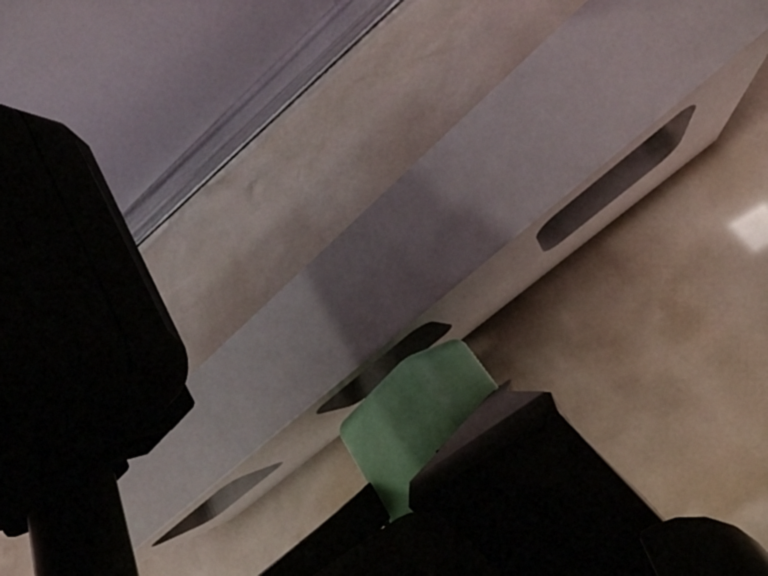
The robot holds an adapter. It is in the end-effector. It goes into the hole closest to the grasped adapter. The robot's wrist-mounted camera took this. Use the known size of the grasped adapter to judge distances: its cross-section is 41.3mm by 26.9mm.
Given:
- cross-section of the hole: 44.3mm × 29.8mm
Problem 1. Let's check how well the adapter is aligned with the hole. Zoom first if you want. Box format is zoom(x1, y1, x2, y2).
zoom(270, 230, 530, 490)
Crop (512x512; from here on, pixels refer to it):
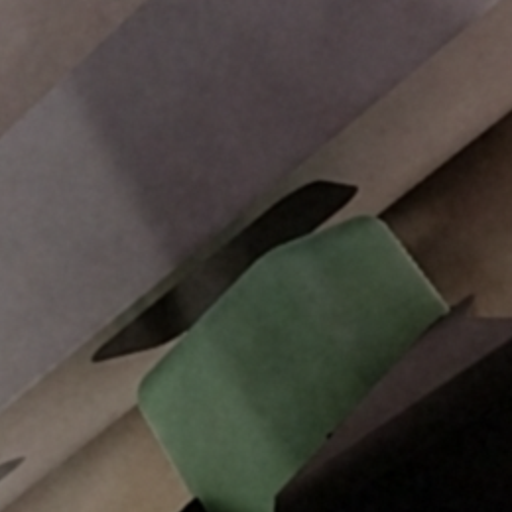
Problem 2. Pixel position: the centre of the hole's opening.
(229, 272)
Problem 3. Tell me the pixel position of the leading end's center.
(247, 299)
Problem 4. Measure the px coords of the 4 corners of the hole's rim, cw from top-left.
(74, 368), (306, 177), (368, 187), (171, 344)
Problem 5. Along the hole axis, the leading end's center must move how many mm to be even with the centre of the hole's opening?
5.9 mm
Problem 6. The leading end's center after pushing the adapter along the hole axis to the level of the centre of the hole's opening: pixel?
(225, 265)
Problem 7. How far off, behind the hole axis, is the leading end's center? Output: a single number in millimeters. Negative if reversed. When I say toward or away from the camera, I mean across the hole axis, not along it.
-5.7
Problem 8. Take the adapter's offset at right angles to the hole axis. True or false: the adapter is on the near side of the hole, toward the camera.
True
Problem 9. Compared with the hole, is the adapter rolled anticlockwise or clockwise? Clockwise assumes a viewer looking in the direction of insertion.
Anticlockwise
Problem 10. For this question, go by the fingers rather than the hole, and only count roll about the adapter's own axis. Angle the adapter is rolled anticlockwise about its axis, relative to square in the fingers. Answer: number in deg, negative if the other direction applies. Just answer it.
20.4
